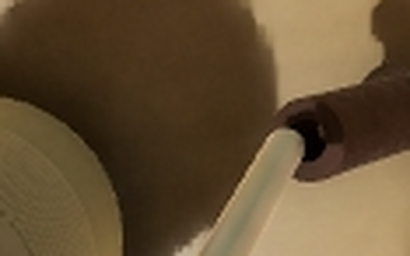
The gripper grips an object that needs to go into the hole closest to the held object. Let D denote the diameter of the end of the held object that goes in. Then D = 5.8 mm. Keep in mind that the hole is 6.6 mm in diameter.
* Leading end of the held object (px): x=285, y=146
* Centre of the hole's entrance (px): x=306, y=140
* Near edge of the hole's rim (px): x=325, y=134
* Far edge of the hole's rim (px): x=287, y=146
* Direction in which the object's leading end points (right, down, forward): [0.34, -0.41, 0.85]
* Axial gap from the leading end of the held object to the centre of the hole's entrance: 6.4 mm
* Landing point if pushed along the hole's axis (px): x=304, y=141
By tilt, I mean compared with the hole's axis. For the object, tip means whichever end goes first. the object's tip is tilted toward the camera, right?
no
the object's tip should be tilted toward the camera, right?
yes
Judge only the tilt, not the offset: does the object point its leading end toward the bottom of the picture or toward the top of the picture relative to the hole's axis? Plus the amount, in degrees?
15° up
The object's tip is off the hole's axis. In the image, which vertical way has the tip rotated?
Up
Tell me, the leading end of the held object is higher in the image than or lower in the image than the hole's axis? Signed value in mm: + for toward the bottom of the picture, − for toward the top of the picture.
0.0
